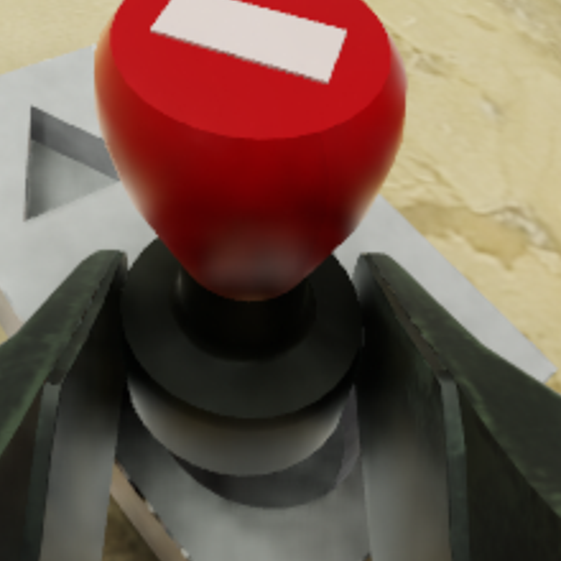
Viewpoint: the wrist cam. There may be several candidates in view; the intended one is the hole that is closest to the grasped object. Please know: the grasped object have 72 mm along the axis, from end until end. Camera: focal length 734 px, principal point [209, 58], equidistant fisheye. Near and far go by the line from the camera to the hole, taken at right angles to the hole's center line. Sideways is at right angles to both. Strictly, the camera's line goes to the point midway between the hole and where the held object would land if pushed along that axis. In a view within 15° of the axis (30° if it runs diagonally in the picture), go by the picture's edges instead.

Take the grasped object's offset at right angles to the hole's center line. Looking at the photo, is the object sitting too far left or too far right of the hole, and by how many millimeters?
Too far left, 6.0 mm

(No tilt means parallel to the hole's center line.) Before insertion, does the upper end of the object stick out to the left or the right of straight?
left
